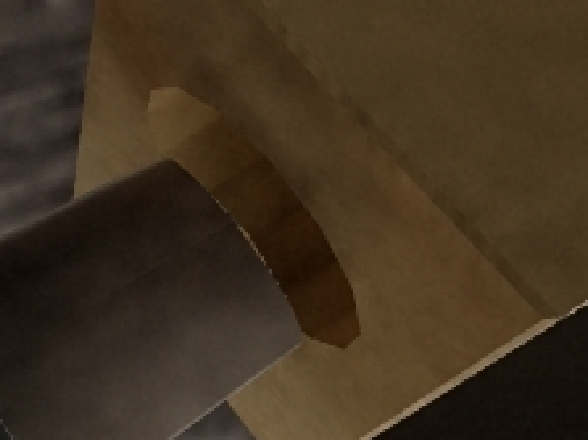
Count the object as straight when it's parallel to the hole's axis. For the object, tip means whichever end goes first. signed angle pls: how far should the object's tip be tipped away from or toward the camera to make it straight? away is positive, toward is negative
+6°
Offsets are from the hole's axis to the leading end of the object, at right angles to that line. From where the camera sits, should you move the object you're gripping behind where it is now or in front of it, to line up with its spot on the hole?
Behind
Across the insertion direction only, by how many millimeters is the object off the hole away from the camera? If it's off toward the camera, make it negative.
-7.5 mm
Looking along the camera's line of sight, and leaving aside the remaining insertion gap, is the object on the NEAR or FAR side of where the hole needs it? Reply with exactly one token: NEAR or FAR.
NEAR
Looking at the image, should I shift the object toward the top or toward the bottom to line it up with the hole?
Shift it toward the top of the image.
